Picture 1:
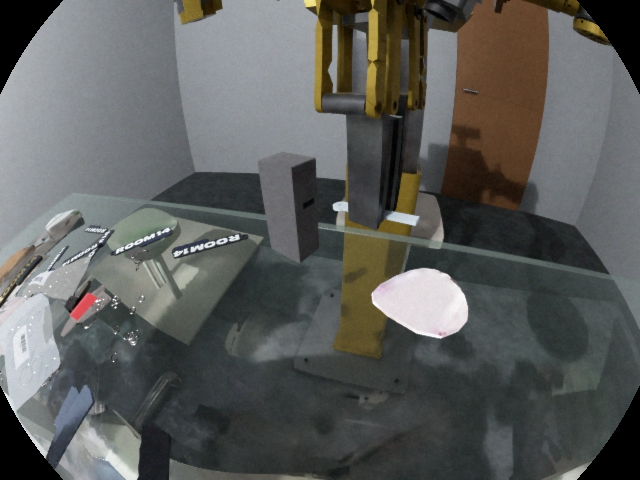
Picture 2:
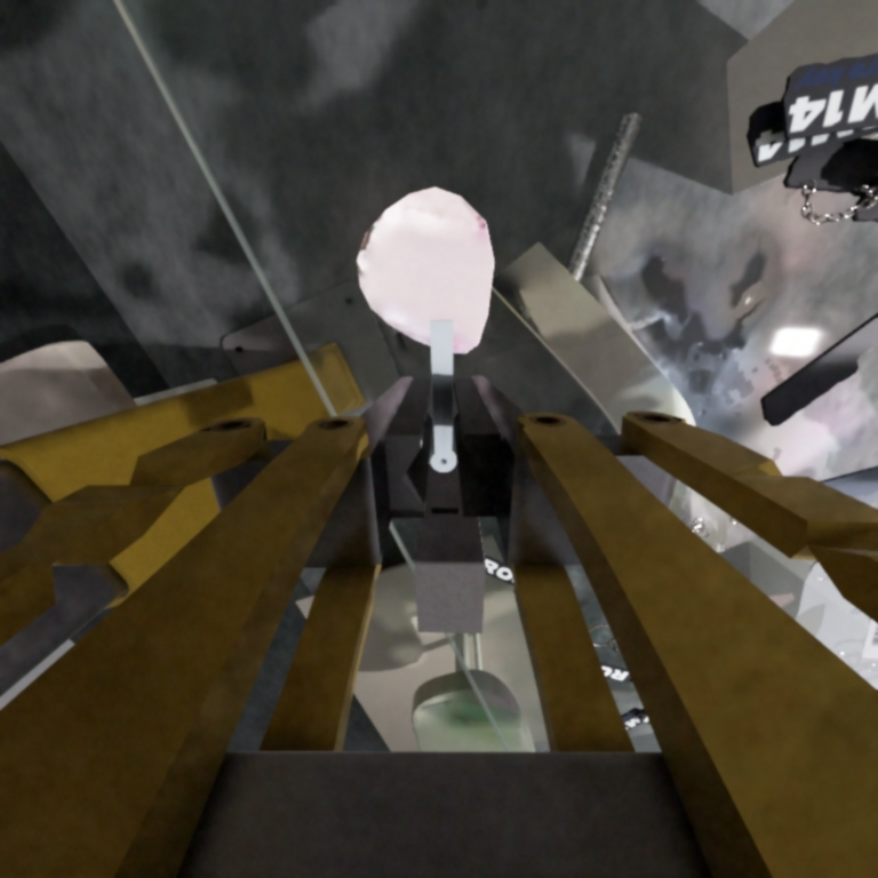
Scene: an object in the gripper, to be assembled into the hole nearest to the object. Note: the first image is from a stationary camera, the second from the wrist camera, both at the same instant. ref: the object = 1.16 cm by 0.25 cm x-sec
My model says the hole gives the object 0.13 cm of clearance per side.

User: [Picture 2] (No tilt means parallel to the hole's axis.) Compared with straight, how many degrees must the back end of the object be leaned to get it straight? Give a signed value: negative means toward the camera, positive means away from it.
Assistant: +8°

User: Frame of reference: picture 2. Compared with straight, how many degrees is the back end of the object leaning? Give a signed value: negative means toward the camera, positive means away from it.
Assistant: -8°

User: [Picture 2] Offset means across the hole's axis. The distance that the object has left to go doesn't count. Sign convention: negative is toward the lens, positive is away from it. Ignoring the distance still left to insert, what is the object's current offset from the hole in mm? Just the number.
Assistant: -6.3
